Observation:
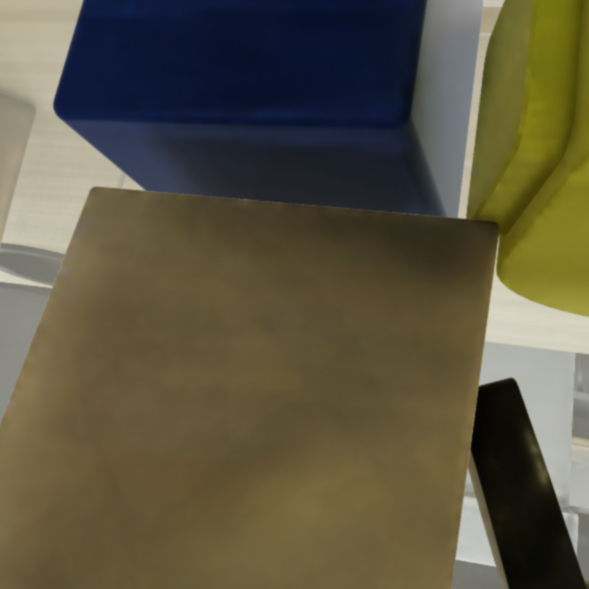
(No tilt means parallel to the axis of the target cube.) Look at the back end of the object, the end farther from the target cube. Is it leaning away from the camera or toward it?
Toward it
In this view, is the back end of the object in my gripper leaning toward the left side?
Yes
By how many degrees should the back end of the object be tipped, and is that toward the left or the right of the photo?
1.6°, toward the right.
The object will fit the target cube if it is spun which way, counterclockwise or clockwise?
counterclockwise
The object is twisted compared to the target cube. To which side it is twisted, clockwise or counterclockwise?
Clockwise
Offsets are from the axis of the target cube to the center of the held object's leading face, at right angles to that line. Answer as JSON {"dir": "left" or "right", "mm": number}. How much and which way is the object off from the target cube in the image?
{"dir": "right", "mm": 7}
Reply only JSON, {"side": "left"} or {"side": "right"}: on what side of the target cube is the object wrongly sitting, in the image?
{"side": "right"}
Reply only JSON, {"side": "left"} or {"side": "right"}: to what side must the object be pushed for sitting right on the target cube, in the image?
{"side": "left"}
